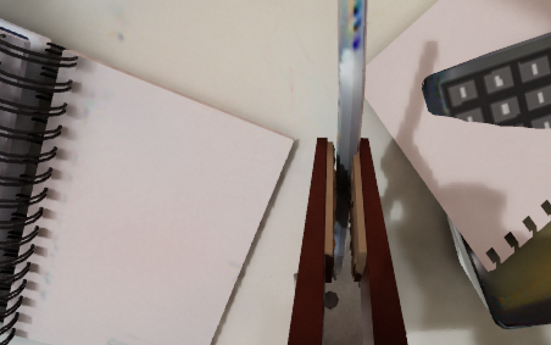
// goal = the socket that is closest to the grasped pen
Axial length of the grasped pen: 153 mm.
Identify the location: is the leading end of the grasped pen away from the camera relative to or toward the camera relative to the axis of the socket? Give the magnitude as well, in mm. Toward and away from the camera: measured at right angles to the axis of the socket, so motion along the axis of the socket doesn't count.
4 mm away
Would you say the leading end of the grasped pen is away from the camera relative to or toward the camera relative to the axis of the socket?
Away
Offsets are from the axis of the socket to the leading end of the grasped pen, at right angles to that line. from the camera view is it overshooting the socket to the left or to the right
to the right
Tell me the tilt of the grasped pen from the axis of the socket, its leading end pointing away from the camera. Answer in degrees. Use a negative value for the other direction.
0.2
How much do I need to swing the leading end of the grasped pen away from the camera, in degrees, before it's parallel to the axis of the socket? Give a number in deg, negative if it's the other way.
-0.2
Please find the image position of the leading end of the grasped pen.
[335, 279]
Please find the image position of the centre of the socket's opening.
[330, 299]
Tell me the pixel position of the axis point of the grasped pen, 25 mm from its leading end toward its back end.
[336, 251]
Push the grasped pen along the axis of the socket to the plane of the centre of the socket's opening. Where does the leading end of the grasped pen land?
[334, 292]
